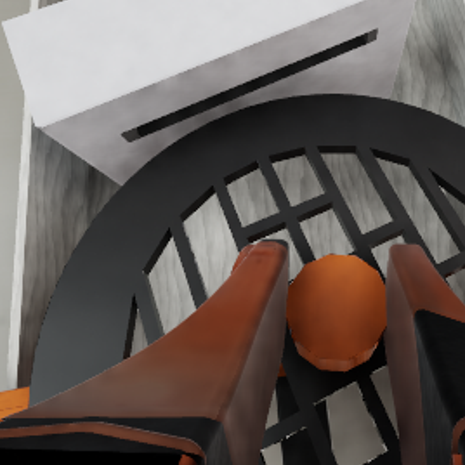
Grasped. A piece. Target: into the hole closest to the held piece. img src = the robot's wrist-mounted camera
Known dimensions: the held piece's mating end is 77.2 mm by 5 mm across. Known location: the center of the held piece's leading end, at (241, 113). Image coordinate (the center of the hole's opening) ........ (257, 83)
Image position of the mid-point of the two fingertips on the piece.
(339, 276)
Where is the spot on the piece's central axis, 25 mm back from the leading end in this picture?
(269, 173)
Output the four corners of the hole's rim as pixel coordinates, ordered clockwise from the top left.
(132, 129), (368, 32), (366, 43), (140, 137)
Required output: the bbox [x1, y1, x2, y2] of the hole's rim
[132, 32, 368, 137]
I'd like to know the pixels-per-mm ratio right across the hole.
3.2
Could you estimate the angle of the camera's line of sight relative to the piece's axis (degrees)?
54
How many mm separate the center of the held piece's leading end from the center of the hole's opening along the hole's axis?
3.2 mm
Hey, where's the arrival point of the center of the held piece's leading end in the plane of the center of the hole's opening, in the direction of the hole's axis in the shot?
(237, 105)
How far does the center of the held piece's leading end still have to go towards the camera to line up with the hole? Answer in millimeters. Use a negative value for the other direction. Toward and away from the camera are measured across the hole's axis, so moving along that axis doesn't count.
8.5
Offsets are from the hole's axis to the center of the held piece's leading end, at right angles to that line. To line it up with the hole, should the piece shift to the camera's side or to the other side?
the camera's side
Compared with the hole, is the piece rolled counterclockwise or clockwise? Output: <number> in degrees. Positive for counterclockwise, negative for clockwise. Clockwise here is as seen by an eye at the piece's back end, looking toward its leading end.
-5
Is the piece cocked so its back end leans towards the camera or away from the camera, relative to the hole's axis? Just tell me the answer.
towards
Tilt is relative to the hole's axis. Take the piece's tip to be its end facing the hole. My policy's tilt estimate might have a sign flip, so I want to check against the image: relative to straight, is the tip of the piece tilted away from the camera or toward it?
The tip is tilted away from the camera.
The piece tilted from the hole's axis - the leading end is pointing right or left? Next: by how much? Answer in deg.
0 deg
